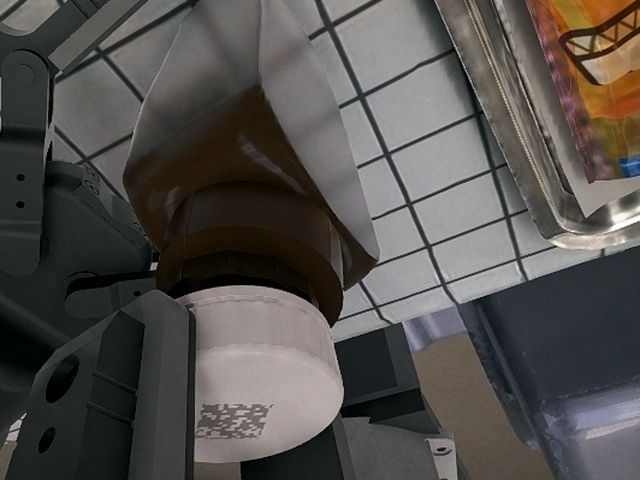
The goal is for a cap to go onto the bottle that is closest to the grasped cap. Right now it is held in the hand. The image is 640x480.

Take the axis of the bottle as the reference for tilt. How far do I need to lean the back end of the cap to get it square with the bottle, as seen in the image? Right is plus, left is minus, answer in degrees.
-6°
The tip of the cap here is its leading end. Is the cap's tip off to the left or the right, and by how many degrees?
The left, 6°
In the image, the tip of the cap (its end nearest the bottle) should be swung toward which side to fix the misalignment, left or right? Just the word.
right
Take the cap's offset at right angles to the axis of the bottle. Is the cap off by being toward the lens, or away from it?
Away from the lens, 2.4 mm.
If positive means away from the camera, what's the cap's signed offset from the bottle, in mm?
+2.4 mm
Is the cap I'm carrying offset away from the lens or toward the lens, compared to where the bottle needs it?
It's offset away from the lens.
